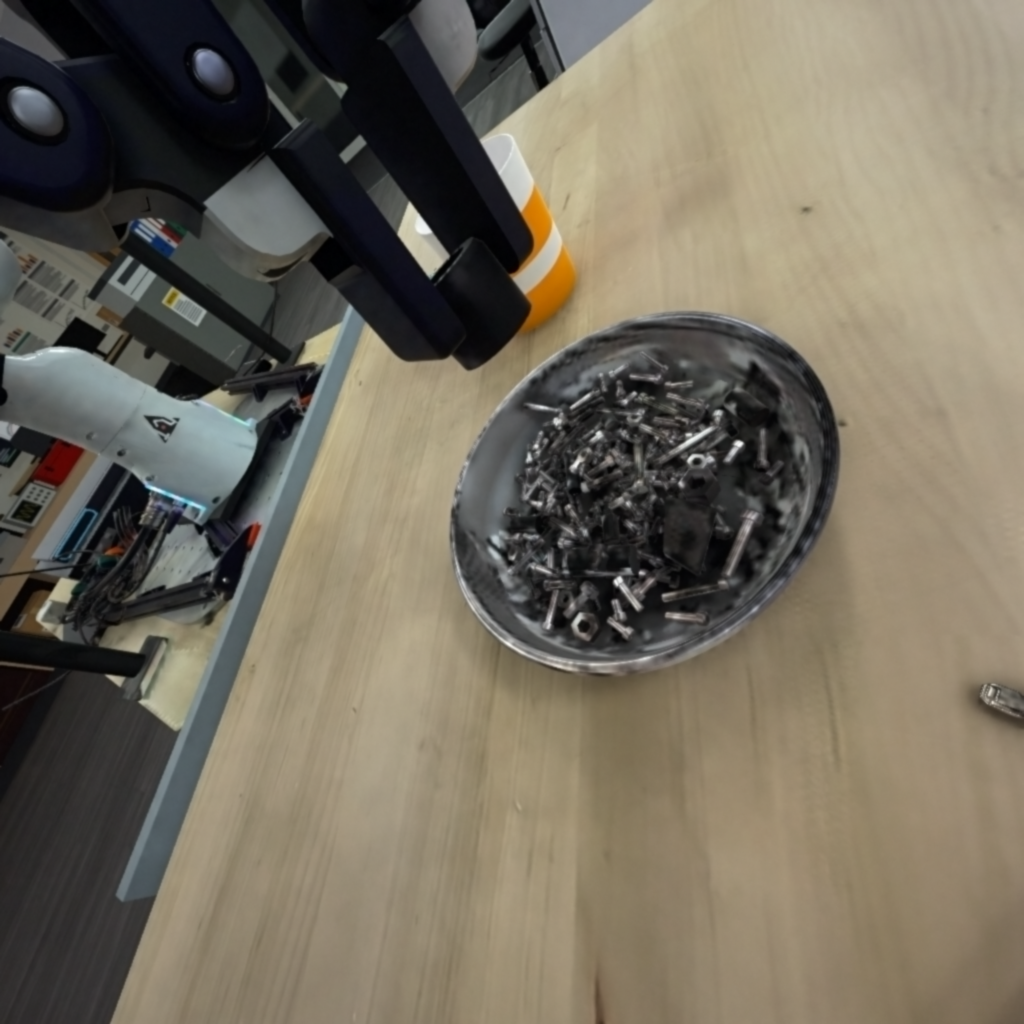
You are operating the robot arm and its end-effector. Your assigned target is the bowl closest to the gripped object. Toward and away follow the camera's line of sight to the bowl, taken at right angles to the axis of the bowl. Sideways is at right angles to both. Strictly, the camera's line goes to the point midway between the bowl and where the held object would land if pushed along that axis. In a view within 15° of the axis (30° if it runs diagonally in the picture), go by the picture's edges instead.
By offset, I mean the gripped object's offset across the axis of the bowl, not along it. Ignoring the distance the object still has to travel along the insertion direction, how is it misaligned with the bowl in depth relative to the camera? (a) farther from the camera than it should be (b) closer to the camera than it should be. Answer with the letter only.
b

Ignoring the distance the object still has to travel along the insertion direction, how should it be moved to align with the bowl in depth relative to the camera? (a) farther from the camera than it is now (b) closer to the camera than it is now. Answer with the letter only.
a

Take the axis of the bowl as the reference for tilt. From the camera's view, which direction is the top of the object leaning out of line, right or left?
Left

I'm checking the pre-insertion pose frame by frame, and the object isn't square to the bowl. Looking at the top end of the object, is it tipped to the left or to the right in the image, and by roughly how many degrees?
To the left, about 2°

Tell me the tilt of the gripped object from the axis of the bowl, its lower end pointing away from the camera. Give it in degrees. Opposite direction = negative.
-15

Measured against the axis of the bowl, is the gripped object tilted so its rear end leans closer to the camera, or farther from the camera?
farther

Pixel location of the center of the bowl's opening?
[596, 466]

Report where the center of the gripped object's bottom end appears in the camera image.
[496, 335]

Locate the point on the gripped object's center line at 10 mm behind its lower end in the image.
[465, 299]

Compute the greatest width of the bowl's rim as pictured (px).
398

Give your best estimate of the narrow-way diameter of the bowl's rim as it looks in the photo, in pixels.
310

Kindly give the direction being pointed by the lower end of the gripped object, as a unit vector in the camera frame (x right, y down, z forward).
[0.65, 0.55, 0.53]

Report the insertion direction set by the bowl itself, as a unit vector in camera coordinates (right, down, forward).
[0.55, 0.42, 0.72]

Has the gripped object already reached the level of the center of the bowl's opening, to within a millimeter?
no

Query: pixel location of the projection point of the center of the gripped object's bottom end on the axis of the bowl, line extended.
[474, 318]

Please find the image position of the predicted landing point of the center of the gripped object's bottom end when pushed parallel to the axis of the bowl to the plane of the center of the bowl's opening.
[617, 486]
